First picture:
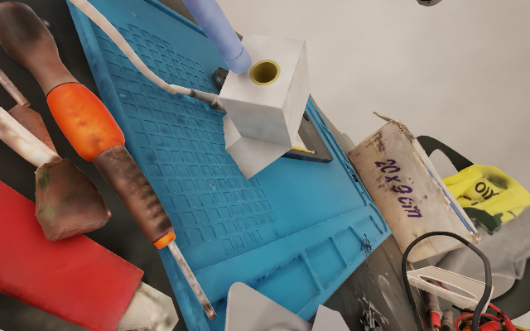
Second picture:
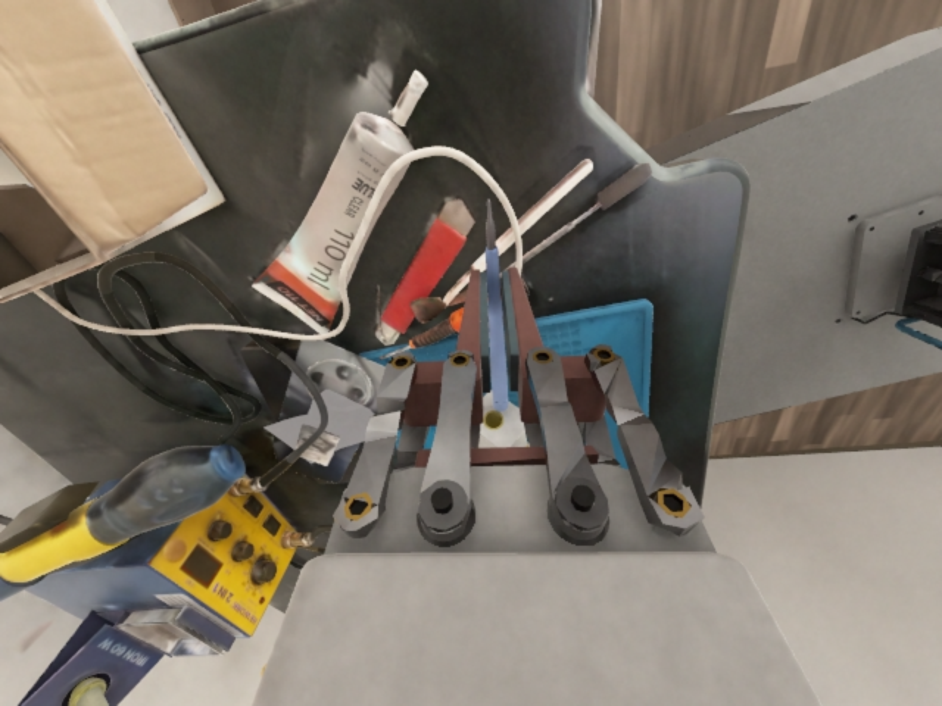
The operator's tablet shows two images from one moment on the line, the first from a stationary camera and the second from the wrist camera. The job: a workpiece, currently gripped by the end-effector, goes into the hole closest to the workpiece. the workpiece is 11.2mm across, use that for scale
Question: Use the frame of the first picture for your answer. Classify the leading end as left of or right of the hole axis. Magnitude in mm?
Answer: 9.0 mm left
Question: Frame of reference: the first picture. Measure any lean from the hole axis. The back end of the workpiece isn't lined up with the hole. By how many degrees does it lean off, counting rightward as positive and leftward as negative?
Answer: -8°
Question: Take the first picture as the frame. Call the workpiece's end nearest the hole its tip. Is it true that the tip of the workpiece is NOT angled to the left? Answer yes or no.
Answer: yes
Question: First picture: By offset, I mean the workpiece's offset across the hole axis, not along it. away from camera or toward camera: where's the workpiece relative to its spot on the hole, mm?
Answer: away from camera, 4.9 mm
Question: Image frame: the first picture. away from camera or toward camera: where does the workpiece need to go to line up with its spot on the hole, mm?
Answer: toward camera, 4.9 mm
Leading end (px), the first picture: (241, 65)
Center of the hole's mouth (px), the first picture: (264, 72)
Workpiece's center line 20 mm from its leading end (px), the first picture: (222, 35)
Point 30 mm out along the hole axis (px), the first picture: (249, 22)
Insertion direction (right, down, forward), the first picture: [0.19, 0.35, 0.92]
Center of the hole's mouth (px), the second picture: (493, 420)
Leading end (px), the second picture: (500, 405)
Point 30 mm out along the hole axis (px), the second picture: (490, 401)
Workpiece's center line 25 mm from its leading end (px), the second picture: (499, 384)
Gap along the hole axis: 4.4 mm
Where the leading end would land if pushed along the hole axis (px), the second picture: (501, 408)
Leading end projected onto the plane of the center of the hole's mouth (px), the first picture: (244, 71)
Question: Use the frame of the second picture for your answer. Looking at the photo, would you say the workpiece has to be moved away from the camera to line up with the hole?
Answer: No
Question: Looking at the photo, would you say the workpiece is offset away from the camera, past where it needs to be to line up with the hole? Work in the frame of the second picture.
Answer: Yes
